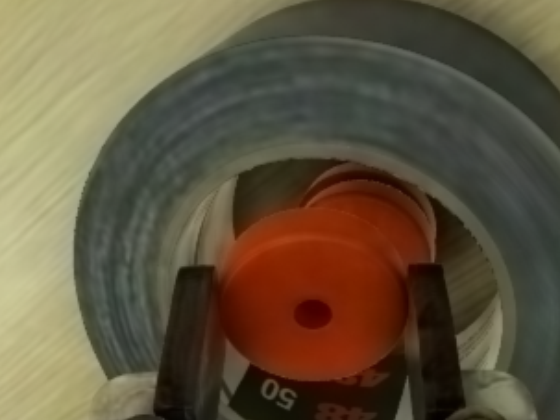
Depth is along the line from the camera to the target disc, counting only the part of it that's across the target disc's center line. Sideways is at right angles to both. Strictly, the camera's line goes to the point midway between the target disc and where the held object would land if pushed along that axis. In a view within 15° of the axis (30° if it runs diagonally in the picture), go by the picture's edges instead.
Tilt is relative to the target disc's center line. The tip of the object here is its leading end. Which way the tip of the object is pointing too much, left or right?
It points too much to the left.
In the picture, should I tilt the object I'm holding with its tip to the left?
No
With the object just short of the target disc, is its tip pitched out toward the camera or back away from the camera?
Out toward the camera
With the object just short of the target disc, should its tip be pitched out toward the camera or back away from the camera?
Back away from the camera
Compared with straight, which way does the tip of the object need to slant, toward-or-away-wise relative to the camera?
Away from the camera
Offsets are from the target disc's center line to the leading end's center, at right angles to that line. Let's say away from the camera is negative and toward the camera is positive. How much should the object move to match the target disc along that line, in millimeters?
-13.0 mm
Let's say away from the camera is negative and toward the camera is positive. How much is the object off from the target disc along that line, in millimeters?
+13.0 mm
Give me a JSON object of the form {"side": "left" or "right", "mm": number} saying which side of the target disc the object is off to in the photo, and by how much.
{"side": "left", "mm": 6.7}
